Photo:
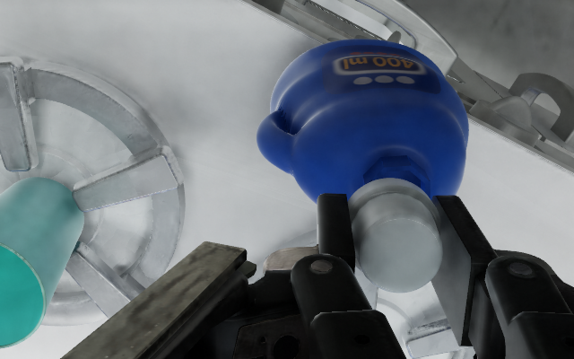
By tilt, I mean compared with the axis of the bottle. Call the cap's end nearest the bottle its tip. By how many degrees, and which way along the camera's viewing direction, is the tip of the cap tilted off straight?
9° away from the camera

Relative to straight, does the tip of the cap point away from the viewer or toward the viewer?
away

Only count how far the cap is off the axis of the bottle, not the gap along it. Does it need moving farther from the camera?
Yes.

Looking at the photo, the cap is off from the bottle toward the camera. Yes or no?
Yes

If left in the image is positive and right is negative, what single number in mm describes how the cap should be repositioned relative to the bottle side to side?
-4.8 mm

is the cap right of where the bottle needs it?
no

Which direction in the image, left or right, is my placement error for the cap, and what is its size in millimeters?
Left, 4.8 mm
